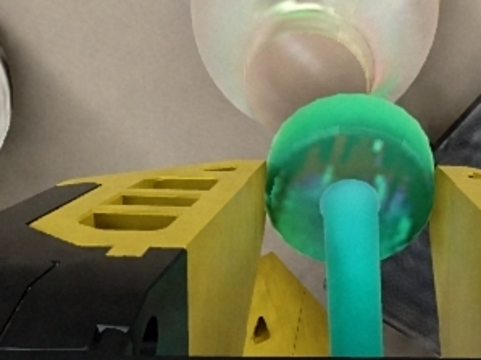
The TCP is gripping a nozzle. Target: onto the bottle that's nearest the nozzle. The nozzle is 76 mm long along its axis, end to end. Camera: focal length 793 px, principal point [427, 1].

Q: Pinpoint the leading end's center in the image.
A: [350, 162]
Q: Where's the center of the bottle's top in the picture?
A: [306, 89]
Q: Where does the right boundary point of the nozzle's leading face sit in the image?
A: [432, 164]
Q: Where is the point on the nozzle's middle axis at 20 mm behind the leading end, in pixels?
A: [349, 229]
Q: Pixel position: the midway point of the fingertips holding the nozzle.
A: [350, 193]
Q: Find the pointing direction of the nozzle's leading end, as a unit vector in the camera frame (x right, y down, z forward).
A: [-0.08, -0.39, 0.92]
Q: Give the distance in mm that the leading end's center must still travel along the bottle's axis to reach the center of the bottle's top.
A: 8.6 mm
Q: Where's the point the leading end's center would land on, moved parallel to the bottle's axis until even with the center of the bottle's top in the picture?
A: [350, 141]
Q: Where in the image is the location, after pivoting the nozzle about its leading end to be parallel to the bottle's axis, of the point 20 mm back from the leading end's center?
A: [352, 222]
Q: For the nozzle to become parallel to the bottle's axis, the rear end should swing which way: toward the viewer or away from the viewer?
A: Toward
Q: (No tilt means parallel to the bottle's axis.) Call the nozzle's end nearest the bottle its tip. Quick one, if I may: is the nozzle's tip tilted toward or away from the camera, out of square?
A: Toward
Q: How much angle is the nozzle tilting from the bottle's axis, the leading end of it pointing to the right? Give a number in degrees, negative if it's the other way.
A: +0.9
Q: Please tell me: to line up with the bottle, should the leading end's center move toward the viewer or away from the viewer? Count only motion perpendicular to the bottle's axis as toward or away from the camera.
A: Toward
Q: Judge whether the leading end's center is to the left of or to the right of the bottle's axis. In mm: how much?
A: 9.2 mm right
